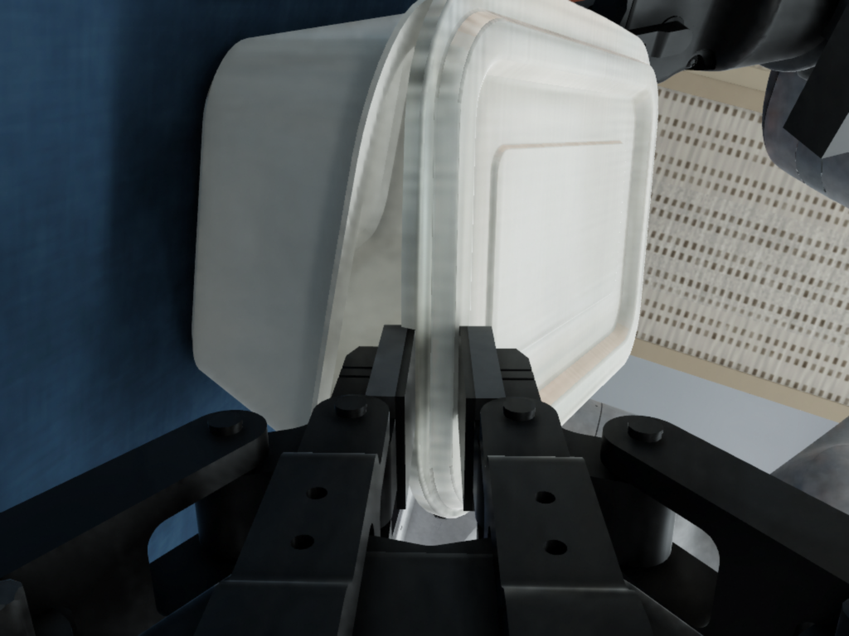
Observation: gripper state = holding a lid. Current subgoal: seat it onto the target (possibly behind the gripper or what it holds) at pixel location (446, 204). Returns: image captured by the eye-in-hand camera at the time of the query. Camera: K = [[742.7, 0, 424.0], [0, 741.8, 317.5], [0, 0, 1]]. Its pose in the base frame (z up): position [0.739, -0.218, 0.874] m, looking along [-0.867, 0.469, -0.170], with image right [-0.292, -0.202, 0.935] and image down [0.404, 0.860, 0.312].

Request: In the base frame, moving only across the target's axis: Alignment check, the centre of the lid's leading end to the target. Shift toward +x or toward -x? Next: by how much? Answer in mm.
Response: +x, 0.9 mm
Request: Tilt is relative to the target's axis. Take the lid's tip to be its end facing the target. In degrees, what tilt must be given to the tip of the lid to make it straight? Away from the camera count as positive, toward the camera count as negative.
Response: -17°
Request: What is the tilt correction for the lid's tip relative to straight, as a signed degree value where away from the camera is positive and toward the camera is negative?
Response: -17°
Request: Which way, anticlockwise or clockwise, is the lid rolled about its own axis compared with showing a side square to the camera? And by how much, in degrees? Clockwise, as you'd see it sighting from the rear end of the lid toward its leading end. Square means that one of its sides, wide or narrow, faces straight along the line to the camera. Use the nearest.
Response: Anticlockwise, 8 degrees
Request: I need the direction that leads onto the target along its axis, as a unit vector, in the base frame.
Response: [0.00, 0.00, -1.00]
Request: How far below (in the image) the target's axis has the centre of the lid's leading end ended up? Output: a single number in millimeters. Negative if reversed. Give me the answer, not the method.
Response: -1.2
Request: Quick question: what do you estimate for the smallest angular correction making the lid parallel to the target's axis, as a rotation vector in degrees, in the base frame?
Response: [-16, -12, 0]
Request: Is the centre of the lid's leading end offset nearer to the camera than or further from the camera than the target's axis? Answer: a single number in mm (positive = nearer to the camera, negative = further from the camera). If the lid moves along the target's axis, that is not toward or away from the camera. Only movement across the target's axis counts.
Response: -0.5
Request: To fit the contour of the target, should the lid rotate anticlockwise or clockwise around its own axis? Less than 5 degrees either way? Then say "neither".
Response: Anticlockwise
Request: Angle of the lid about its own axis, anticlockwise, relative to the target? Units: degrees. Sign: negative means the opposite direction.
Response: -9
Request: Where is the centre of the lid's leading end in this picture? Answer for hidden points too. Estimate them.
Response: [557, 233]
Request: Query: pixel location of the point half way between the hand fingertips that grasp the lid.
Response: [437, 381]
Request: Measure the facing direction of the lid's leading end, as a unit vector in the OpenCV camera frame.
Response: [-0.87, -0.14, 0.47]
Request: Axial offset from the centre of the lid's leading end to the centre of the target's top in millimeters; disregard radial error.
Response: 36.0 mm
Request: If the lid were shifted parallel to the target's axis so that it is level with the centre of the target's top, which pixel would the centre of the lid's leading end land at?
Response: [448, 200]
